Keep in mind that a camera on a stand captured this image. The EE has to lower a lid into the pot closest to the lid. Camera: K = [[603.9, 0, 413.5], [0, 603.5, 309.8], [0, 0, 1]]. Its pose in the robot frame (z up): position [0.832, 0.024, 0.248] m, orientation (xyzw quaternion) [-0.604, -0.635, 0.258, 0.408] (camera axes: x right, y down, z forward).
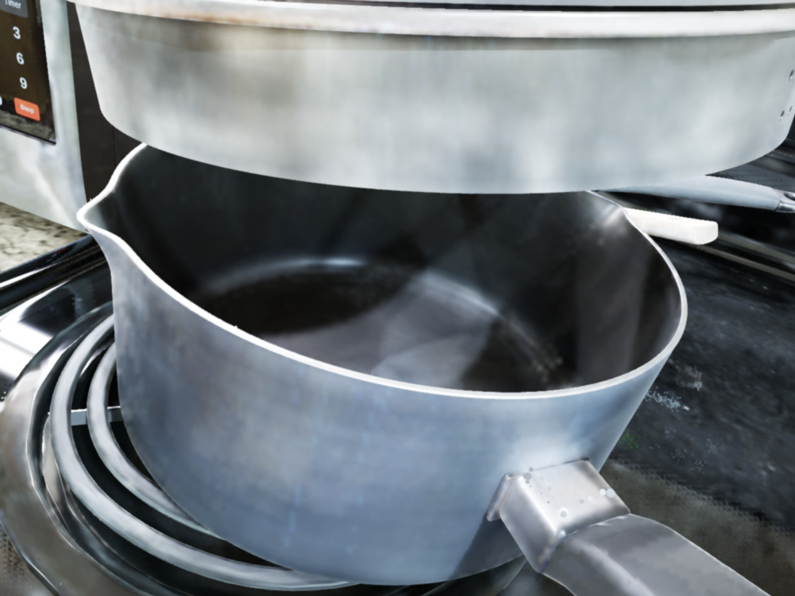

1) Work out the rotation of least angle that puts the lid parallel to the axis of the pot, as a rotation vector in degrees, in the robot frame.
[-10, 2, 0]
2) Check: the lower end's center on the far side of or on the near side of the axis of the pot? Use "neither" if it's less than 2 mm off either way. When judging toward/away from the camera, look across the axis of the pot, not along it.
Near side
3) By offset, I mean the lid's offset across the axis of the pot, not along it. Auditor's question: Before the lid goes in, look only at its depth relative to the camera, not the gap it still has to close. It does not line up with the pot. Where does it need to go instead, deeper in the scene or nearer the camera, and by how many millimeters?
Deeper in the scene, 8.9 mm
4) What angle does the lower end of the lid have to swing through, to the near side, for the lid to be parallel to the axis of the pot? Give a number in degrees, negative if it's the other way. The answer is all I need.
-1
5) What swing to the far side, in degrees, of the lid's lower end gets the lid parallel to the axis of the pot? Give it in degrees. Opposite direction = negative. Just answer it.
1
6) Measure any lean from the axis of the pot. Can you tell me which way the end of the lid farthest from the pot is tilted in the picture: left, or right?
Left
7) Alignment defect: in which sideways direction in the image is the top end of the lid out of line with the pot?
Left
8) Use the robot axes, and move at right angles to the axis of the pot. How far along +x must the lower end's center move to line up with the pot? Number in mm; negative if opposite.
-8.9
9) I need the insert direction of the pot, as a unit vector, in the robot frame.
[0.00, 0.00, -1.00]
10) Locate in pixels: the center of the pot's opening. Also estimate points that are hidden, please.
(411, 210)
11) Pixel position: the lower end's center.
(440, 84)
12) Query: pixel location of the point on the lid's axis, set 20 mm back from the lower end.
(443, 14)
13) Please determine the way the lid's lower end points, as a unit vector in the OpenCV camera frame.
[-0.03, 0.85, 0.52]
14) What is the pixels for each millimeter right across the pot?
2.7
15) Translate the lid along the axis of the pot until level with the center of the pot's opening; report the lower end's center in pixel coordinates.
(409, 220)
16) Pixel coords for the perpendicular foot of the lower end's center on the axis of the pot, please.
(440, 78)
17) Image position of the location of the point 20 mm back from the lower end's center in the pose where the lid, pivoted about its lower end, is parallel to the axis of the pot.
(455, 16)
